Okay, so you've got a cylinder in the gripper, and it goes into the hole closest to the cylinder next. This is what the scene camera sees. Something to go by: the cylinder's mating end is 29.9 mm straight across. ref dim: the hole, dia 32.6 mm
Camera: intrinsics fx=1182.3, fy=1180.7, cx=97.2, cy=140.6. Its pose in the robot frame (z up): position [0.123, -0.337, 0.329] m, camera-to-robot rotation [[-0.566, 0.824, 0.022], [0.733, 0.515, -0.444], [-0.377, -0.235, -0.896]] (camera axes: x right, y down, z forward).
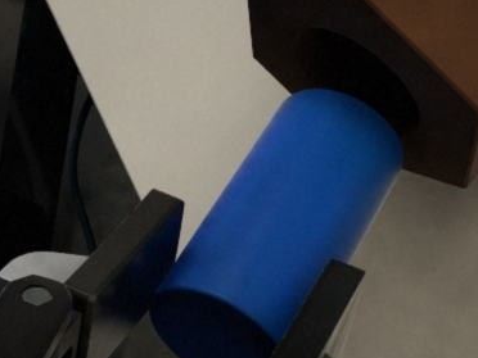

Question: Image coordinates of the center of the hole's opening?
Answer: (354, 83)
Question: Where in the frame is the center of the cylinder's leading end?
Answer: (338, 140)
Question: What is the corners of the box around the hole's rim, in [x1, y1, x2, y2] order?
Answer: [293, 27, 419, 136]
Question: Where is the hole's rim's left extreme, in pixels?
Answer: (295, 35)
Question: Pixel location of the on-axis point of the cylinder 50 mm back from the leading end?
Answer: (238, 306)
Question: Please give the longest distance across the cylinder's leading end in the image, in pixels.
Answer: 137 px
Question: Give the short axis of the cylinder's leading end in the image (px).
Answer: 88 px
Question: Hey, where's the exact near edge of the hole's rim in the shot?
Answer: (376, 56)
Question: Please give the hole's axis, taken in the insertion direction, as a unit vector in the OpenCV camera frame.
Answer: [0.65, -0.71, 0.25]
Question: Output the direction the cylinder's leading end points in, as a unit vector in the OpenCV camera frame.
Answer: [0.51, -0.66, 0.56]
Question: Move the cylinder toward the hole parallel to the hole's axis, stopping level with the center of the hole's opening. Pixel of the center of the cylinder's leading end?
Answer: (363, 111)
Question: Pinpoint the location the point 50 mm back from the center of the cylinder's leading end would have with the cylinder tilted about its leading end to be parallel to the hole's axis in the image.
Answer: (194, 309)
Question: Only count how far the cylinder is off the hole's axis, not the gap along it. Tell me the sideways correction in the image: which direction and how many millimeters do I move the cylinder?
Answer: Left, 5 mm
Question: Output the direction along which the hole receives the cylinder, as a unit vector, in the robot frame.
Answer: [-0.95, 0.00, -0.31]
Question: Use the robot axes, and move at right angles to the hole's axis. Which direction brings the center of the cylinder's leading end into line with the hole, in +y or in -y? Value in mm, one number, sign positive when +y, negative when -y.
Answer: -2
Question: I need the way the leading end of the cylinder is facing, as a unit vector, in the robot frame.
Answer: [-0.82, -0.21, -0.54]
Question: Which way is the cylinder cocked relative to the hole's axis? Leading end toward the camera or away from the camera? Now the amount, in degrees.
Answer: Away, 19 degrees
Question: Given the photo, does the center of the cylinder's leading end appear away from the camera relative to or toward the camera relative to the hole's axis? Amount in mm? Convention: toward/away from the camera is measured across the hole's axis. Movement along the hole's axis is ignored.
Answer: Away, 9 mm
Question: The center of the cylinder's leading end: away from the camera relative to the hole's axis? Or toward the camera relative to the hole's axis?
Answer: Away
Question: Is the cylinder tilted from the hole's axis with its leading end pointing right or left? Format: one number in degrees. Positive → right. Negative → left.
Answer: -7
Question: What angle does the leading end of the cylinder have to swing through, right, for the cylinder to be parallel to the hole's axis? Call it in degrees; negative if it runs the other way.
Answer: 7
